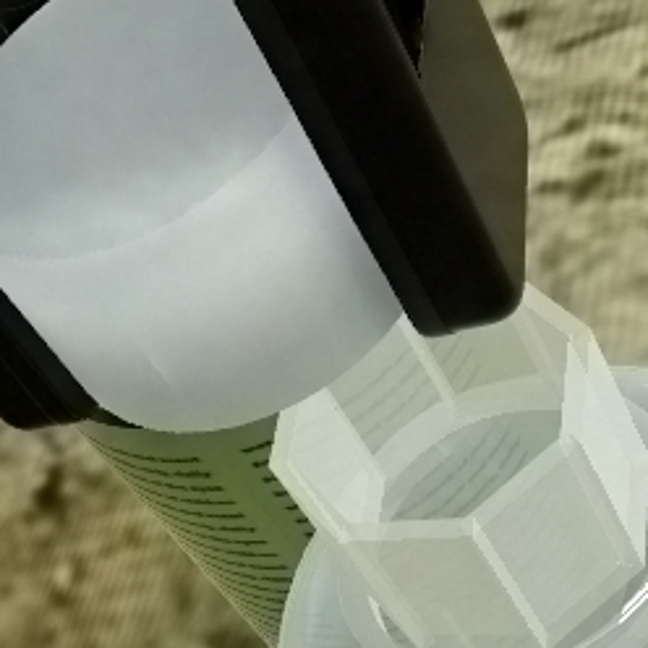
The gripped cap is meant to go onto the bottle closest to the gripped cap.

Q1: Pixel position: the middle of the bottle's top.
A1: x=425, y=399
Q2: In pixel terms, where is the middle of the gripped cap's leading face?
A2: x=245, y=263
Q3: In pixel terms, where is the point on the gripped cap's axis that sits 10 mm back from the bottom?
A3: x=182, y=171
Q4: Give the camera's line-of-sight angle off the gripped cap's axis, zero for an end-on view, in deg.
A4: 48°
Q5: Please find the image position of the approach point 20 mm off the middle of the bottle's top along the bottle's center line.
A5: x=311, y=211
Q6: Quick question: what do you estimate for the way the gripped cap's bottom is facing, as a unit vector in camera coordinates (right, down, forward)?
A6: [0.47, 0.59, 0.66]
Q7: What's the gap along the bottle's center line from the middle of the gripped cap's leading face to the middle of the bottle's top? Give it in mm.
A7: 8.5 mm
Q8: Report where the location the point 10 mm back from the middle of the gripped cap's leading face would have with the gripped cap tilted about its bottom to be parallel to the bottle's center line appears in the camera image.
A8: x=183, y=170
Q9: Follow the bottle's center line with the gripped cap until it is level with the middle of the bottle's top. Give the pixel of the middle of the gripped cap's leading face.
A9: x=293, y=334
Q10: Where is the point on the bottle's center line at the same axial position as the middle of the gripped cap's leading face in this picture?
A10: x=380, y=325
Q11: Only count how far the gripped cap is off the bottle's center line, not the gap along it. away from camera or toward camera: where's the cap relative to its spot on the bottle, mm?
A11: away from camera, 12.3 mm
